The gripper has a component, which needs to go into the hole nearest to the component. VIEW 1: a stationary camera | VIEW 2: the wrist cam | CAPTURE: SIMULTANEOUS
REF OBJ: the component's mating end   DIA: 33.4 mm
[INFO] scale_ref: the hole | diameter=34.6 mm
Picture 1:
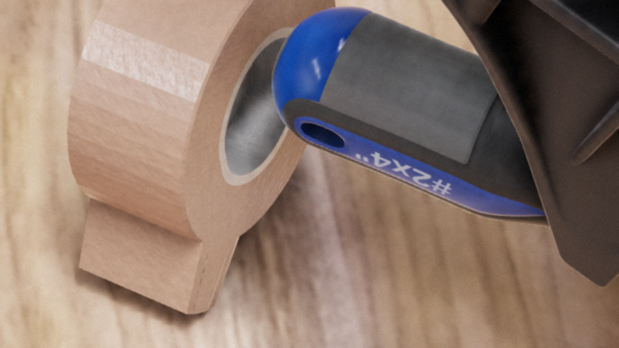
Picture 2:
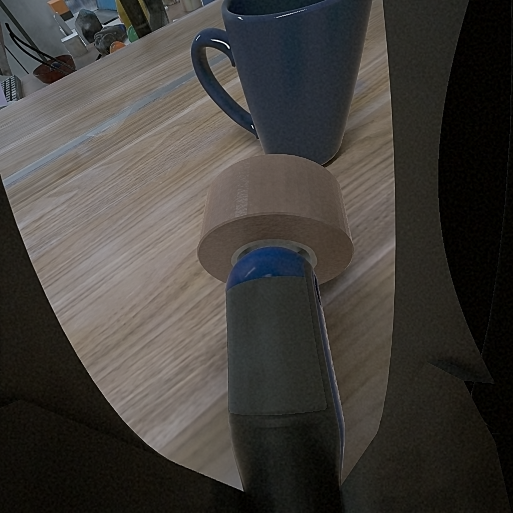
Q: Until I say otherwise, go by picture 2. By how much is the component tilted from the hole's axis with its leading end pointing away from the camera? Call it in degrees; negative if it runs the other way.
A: -6
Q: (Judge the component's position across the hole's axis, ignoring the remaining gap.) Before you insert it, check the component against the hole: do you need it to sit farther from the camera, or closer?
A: Farther
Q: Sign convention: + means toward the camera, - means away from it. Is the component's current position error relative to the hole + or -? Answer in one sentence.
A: The error is +.
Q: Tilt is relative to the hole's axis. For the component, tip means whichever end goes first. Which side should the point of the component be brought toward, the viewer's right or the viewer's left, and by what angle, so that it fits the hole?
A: The viewer's right, 6°
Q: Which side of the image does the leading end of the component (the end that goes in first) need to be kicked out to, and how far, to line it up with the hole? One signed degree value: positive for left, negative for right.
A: -6°
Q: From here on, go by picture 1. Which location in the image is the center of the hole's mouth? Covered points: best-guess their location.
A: [263, 106]
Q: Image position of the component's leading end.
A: [283, 54]
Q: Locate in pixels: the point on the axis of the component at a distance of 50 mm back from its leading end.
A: [481, 136]
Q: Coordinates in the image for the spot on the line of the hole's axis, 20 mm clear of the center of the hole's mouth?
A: [337, 135]
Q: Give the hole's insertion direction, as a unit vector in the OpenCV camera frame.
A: [-0.86, -0.34, 0.37]
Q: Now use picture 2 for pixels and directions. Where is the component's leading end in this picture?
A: [267, 252]
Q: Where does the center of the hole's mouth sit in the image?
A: [273, 263]
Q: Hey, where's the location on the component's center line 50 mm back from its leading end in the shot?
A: [283, 397]
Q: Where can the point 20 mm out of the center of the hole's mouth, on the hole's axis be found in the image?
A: [274, 304]
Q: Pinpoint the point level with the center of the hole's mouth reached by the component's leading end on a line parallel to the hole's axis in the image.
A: [268, 241]
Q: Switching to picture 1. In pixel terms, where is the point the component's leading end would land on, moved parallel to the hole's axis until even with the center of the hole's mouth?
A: [263, 47]
